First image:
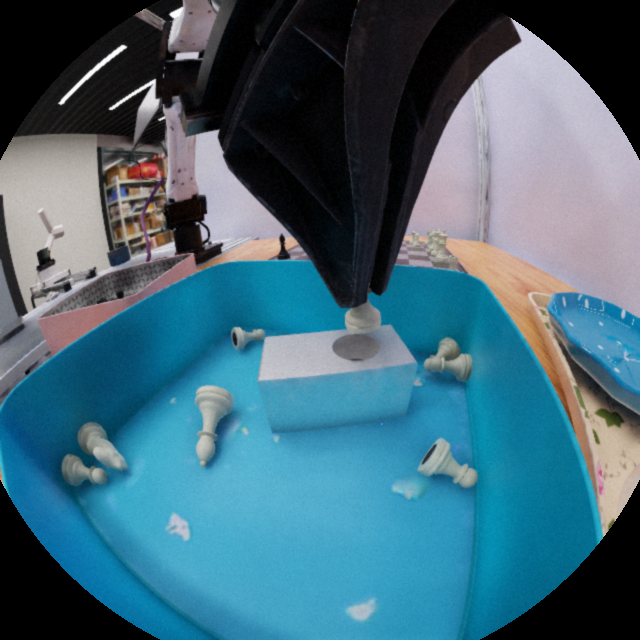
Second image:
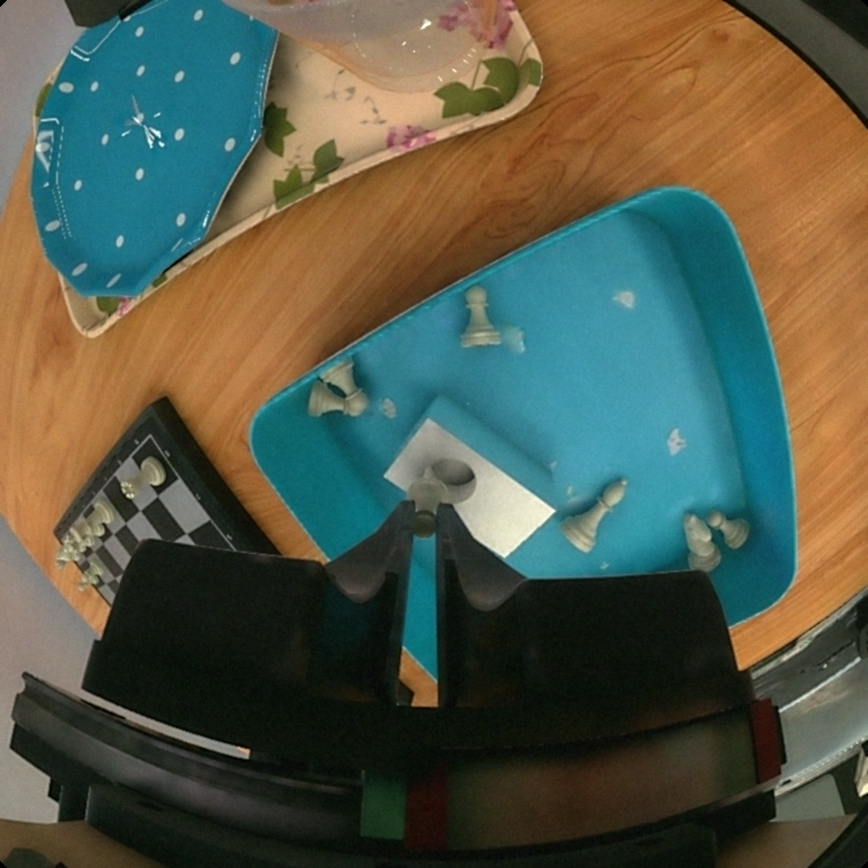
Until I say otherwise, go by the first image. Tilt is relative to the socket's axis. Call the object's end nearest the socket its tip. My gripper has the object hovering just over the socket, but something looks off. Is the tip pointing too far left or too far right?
Too far right.

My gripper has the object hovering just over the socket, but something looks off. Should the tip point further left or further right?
Further left.

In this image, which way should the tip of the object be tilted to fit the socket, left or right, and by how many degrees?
Left, 5 degrees

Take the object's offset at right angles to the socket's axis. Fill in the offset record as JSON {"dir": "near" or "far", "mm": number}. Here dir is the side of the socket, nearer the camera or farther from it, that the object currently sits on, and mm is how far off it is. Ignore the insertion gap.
{"dir": "far", "mm": 7.1}

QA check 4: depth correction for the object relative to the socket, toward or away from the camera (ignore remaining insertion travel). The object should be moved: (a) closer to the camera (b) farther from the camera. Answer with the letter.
a

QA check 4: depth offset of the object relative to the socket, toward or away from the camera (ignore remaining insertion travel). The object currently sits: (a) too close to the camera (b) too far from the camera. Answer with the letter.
b

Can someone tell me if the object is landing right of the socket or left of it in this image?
It's landing right of it.

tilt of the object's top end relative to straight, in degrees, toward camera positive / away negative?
+4°

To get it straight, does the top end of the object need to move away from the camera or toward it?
Away

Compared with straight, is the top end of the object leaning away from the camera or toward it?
Toward
